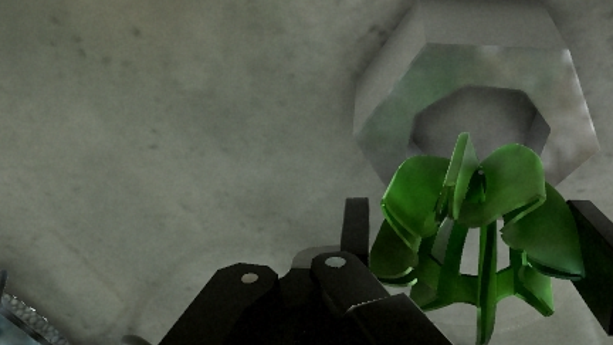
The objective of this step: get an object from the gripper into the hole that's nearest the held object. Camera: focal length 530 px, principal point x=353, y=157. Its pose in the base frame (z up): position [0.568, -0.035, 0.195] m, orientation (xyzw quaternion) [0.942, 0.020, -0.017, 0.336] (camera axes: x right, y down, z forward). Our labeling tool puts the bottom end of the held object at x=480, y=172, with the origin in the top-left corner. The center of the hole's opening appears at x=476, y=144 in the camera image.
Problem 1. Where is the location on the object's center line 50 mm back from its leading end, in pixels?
x=466, y=272
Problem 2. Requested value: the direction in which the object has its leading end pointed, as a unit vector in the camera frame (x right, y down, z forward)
[0.27, -0.53, 0.80]
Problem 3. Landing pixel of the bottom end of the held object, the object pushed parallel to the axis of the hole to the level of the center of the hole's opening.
x=475, y=149
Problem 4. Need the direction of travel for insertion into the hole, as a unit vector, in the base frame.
[0.00, 0.00, -1.00]
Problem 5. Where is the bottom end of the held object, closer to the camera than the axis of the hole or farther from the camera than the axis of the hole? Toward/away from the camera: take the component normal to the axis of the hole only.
Farther
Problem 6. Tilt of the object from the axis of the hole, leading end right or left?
Right
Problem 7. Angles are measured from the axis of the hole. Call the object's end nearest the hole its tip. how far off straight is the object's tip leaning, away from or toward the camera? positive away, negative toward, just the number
+9.5°
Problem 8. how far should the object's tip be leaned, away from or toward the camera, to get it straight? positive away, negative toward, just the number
-9.5°
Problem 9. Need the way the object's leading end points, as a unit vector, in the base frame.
[0.23, -0.09, -0.97]
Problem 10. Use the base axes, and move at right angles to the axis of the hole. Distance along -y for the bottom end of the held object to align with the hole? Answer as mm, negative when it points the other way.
-2.5
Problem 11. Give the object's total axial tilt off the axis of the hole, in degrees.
14.4 degrees
